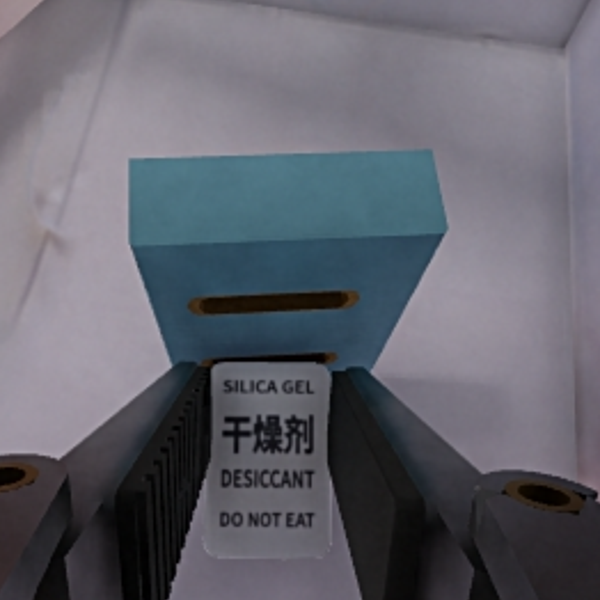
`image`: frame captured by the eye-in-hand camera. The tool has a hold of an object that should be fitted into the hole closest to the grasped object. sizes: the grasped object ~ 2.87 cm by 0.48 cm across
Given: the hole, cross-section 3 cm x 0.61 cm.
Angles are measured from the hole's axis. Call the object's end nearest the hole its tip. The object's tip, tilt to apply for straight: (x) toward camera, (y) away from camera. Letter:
y

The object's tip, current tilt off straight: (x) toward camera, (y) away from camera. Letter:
x

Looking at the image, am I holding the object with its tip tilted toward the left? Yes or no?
No

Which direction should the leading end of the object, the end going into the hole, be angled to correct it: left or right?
left

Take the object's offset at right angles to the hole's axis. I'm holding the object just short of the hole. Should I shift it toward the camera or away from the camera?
I should shift it away from the camera.
